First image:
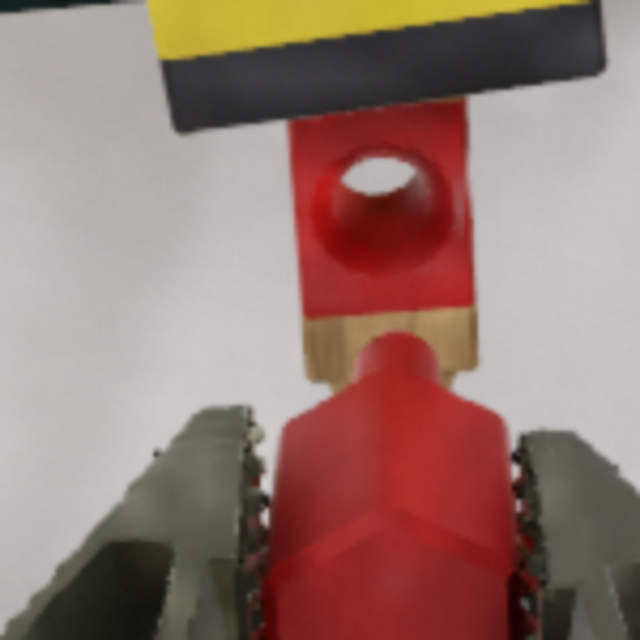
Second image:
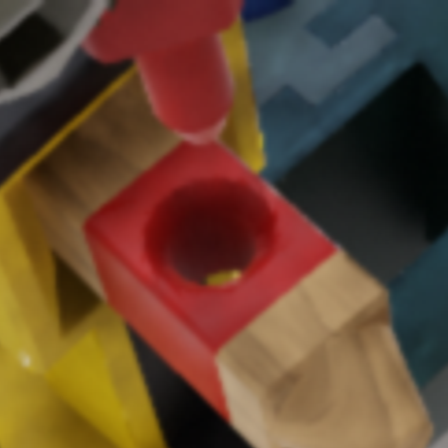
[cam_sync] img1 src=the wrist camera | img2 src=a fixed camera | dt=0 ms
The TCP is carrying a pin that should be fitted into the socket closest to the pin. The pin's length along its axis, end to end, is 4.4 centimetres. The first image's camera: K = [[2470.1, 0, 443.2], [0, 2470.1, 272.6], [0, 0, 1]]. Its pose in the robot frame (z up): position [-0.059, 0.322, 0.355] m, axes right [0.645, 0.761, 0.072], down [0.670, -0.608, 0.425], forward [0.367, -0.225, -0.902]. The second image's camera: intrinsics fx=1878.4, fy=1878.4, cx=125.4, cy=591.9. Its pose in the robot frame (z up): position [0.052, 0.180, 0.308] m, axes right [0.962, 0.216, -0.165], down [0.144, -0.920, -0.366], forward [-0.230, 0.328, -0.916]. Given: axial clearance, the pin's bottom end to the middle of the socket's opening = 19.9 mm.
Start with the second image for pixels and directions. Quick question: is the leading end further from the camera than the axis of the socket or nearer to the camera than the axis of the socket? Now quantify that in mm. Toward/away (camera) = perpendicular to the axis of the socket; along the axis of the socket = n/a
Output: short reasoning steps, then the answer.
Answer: The second image: leading end at (204, 130), socket at (209, 234)
The first image: leading end at (397, 344), socket at (382, 211)
Let g be the gap along the axis, d the offset away from the second image's camera, and s the offset to the right in the second image
s ≈ 1.6 mm
In the second image it looks 8.6 mm out along the axis: 0.55 g + 0.84 d - 0.01 s = 8.6
In the first image it looks 10.9 mm out along the axis: 0.41 g - 0.76 d + 0.5 s = 10.9
Solving: g = 19.7 mm, d = -2.7 mm
Answer: nearer, 2.7 mm
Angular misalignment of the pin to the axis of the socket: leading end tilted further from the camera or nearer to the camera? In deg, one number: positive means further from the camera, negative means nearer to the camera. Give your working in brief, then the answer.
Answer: Leading end at (204, 130)
10 mm back along its center line: (181, 59)
If it were straight, that would be at (188, 56)
The difference has a component of 1.6 px nearer to the camera
At about 10.16 px/mm, that's 1.6 / 10.16 = 0.2 mm
Its back end leans asin(0.2 / 10) = 1° that way, so its leading end points further from the camera
Answer: 1
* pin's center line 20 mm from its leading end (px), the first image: (396, 463)
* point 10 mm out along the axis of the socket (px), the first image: (388, 258)
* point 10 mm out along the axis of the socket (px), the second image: (195, 175)
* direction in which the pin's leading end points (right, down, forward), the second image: [0.22, 0.34, 0.92]
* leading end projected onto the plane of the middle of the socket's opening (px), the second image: (230, 254)
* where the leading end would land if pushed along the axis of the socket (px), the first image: (385, 243)
